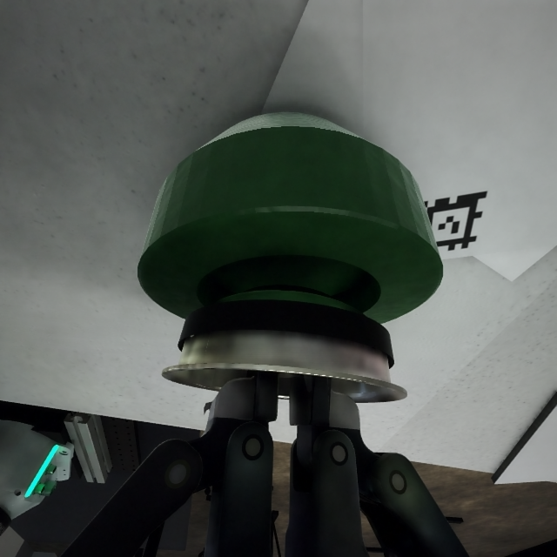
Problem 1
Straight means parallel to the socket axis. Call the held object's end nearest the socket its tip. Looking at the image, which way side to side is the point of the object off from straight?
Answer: Right

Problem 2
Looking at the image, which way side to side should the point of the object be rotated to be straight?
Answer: Left

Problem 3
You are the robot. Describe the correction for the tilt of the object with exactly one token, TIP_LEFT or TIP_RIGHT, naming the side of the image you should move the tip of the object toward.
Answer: TIP_LEFT

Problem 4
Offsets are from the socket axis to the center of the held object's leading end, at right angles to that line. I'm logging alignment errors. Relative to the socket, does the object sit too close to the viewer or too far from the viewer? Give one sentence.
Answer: It sits too close to the viewer.
